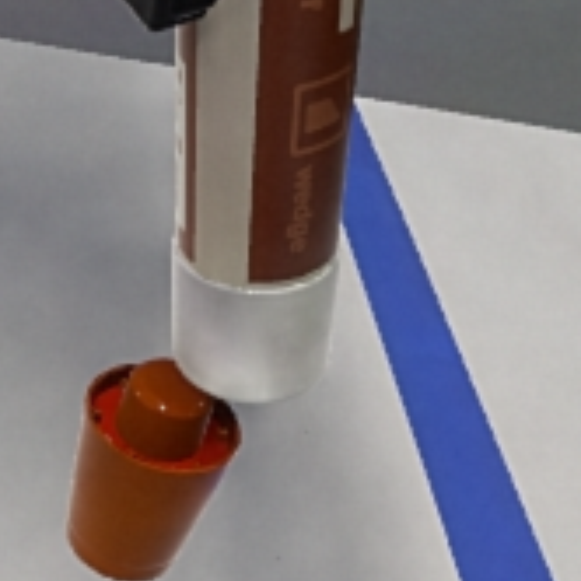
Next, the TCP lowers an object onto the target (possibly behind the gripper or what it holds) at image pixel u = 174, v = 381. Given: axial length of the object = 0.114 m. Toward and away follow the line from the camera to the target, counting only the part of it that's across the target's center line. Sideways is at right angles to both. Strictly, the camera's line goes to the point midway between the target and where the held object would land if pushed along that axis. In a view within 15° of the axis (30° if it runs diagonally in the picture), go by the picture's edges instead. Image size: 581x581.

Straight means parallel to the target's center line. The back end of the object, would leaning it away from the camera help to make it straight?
Yes
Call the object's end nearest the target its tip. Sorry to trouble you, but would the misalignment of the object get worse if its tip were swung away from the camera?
Yes
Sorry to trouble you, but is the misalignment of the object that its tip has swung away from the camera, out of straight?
Yes
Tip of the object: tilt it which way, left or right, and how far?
13° to the left
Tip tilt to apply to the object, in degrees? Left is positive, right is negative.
+13°
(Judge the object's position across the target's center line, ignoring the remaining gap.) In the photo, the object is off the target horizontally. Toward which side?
The right side
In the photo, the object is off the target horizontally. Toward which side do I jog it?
The left side
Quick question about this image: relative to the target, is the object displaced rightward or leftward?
It's displaced rightward.
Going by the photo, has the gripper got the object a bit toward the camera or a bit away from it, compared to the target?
A bit away from the camera, 6.8 mm.
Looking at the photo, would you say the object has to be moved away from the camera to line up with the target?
No
